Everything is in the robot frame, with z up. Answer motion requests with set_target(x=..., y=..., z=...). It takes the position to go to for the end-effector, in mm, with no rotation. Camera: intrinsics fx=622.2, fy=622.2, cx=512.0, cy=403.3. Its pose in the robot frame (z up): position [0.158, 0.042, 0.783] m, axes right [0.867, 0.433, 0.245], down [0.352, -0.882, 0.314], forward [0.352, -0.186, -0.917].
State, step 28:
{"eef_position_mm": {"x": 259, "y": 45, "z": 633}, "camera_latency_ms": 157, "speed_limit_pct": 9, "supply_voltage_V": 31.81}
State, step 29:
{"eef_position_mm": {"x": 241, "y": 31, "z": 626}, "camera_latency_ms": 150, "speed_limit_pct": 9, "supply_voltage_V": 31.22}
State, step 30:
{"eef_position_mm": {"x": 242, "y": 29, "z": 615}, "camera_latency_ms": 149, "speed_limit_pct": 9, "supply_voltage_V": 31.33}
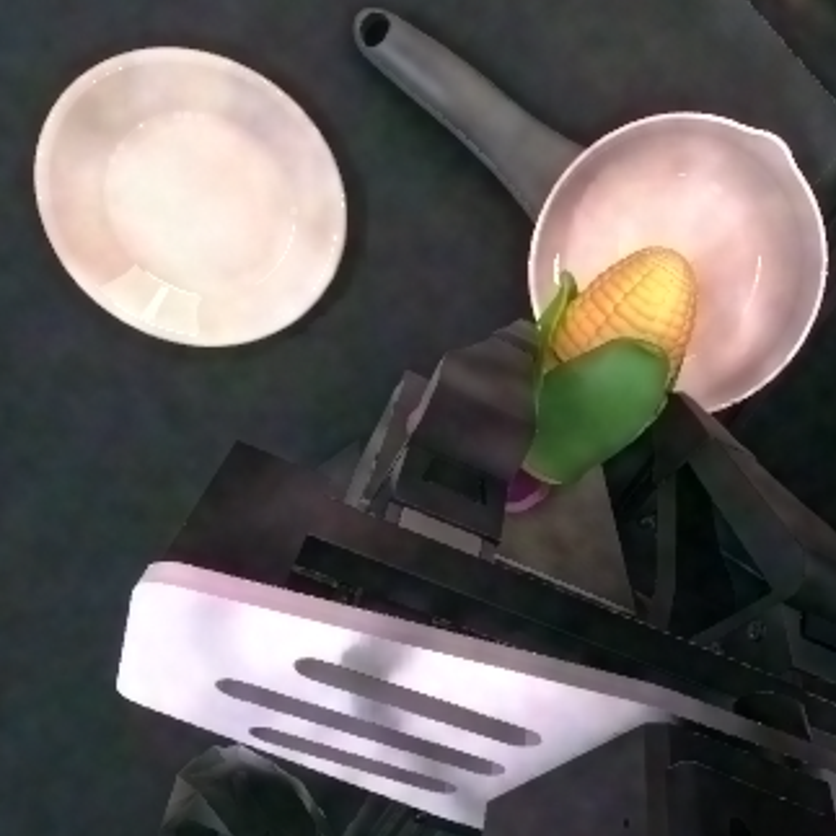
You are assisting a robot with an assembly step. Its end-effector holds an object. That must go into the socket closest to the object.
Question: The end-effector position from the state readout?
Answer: {"x": 242, "y": 29, "z": 615}

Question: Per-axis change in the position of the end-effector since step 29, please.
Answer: {"x": 1, "y": -2, "z": -11}

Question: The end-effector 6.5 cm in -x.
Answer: set_target(x=177, y=29, z=615)
